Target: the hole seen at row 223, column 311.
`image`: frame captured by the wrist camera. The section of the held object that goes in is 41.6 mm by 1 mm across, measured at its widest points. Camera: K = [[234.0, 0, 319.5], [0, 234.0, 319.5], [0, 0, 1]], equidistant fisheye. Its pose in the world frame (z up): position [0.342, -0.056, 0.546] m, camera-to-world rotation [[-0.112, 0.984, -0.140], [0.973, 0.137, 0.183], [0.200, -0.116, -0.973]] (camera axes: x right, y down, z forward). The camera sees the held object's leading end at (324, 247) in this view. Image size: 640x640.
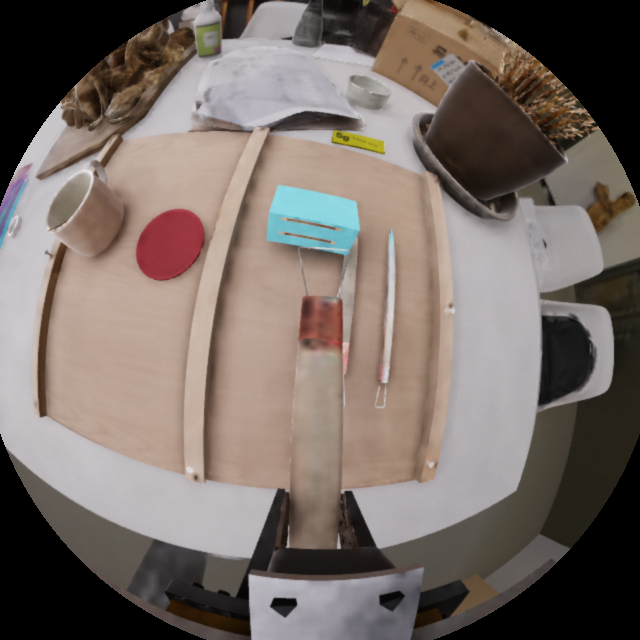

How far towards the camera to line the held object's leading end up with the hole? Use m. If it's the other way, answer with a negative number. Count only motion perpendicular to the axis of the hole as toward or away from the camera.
0.004
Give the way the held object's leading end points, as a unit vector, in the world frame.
[-0.94, 0.00, -0.34]
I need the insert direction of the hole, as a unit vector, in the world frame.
[-0.94, 0.00, -0.34]
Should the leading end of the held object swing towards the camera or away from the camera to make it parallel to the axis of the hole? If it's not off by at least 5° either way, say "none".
none
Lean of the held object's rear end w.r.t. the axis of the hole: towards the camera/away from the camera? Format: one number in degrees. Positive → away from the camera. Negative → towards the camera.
0
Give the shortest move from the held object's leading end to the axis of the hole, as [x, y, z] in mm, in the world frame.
[-0.5, -12.2, 1.5]
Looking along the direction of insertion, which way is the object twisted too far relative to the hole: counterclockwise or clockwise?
counterclockwise
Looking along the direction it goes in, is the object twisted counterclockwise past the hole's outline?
Yes.
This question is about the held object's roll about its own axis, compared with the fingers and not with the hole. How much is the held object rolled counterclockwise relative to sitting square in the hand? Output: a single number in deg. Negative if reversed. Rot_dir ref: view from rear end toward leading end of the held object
0
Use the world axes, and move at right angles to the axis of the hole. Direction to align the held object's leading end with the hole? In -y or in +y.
-y
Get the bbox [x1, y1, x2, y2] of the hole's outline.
[286, 218, 336, 229]
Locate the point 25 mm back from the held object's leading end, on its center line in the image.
(323, 272)
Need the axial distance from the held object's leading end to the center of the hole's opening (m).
0.025
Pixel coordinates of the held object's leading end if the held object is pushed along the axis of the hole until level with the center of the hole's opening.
(325, 227)
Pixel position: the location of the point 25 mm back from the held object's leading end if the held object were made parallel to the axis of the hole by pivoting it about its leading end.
(323, 272)
